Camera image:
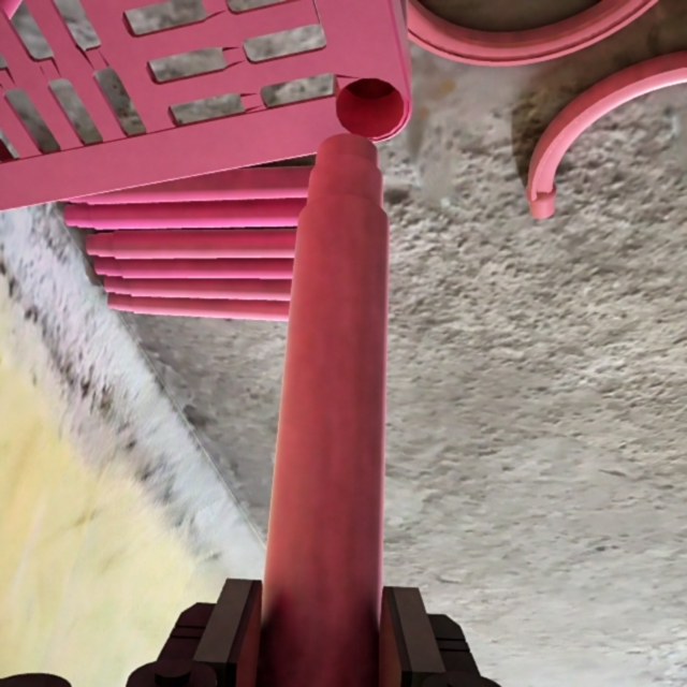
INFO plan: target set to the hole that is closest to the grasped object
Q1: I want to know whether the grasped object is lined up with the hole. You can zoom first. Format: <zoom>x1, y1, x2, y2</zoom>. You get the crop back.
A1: <zoom>80, 0, 490, 410</zoom>
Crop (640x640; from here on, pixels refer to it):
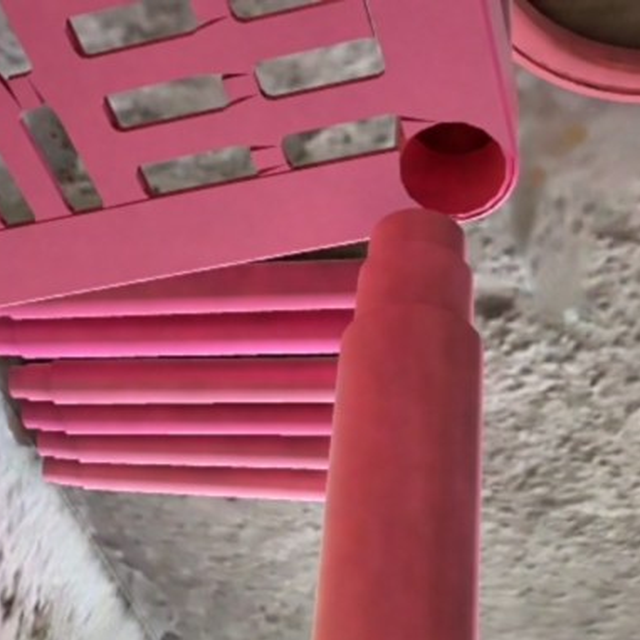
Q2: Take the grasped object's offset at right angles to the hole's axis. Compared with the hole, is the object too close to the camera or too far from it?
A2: Too close
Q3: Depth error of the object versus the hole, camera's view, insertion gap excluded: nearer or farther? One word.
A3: nearer
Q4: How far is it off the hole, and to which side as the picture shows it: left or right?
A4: 6 mm to the left
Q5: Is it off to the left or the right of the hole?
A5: left
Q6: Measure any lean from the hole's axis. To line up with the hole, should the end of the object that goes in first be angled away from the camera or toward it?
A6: away
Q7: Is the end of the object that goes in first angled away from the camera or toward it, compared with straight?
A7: toward
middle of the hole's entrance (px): (452, 169)
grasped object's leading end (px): (418, 244)
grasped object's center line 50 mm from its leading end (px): (404, 475)
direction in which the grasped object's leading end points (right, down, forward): [0.05, -0.87, 0.49]
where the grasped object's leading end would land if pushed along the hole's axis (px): (424, 155)
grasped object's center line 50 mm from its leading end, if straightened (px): (405, 441)
